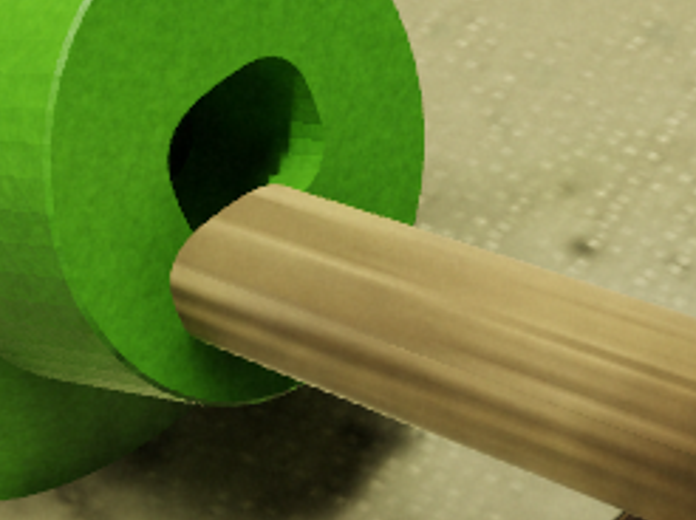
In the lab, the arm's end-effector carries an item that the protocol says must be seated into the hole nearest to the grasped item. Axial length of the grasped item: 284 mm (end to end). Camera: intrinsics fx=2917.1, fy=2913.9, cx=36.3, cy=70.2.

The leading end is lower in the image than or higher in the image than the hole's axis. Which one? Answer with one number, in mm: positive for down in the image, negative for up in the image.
13.8

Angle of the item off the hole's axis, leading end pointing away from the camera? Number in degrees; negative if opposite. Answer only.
1.2

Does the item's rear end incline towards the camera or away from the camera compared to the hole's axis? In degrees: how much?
towards, 1.2 degrees

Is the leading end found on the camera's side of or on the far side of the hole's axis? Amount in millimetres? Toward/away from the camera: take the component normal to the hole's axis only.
camera's side, 4.3 mm

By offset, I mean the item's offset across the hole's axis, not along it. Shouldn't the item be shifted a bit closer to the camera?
No

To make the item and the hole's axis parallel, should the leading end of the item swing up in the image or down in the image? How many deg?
down, 9.0 degrees

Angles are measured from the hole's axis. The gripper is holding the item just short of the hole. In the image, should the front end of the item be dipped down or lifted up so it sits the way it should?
down
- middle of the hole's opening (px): (247, 150)
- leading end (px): (241, 262)
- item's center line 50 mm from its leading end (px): (532, 367)
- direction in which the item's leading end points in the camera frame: [-0.58, -0.18, 0.79]
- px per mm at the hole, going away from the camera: 5.9
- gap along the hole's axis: 5.3 mm
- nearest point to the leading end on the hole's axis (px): (276, 152)
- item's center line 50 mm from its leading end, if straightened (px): (549, 297)
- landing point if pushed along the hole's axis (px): (212, 258)
